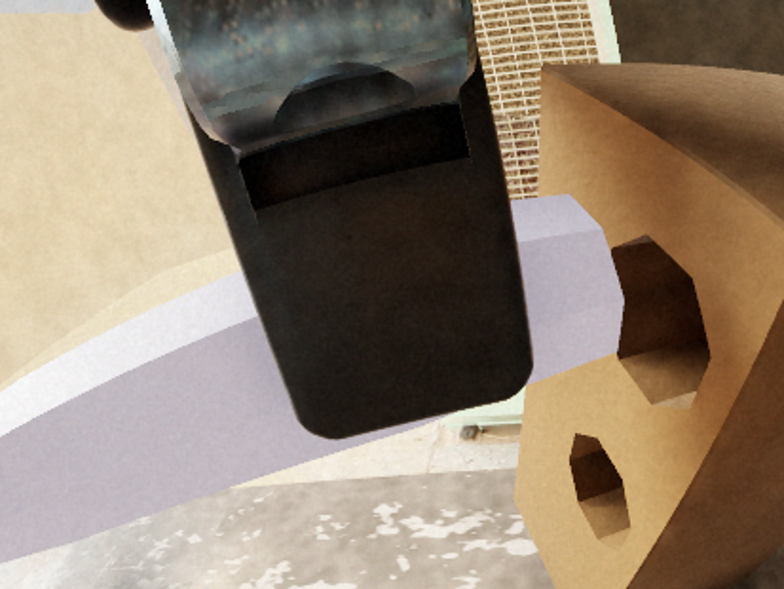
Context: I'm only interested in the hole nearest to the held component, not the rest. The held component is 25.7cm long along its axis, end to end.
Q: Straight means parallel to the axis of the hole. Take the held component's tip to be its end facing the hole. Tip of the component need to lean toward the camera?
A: No
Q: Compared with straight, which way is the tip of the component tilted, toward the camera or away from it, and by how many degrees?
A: Toward the camera, 6°
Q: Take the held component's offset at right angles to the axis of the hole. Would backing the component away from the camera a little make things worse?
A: No
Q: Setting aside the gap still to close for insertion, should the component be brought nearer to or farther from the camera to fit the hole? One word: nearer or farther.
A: farther
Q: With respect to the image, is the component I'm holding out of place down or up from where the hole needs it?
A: up
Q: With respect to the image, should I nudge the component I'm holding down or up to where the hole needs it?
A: down
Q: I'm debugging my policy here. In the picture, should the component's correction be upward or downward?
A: Downward
